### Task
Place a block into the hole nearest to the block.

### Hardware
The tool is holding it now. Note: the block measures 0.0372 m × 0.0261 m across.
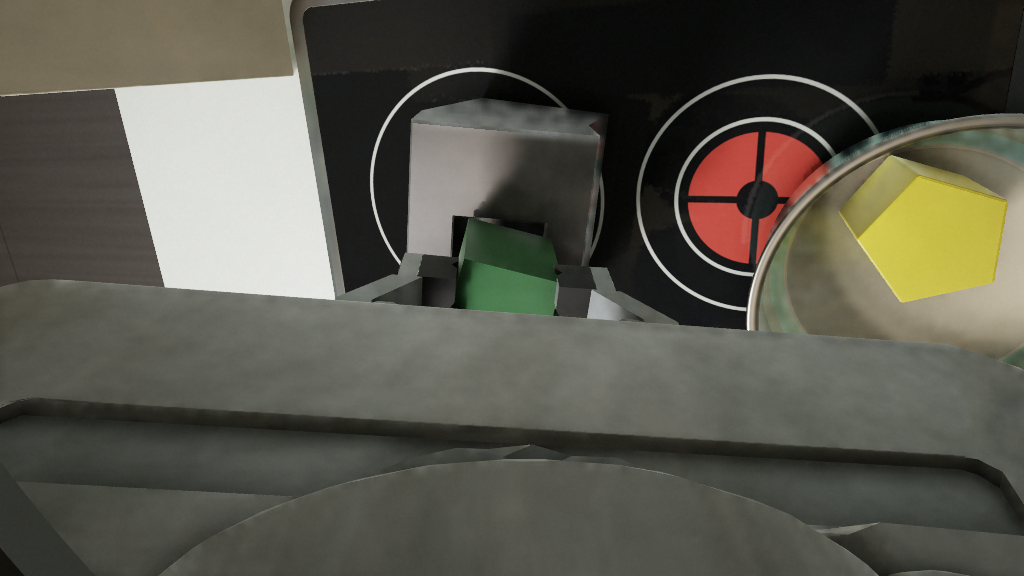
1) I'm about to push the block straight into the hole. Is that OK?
No. Twist the block 10° counterclockwise, as seen from its tail end. Then guide it straight in.
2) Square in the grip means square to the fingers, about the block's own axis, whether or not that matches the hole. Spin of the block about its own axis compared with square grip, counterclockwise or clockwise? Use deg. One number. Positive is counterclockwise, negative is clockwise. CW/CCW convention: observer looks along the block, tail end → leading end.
-10
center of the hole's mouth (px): (495, 280)
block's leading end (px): (494, 282)
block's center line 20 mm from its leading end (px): (494, 308)
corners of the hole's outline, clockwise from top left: (452, 215), (547, 223), (534, 341), (445, 334)
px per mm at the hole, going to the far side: 2.9
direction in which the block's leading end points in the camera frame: [-0.03, -0.38, 0.93]
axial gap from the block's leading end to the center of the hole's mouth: 1 mm
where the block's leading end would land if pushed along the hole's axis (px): (494, 281)
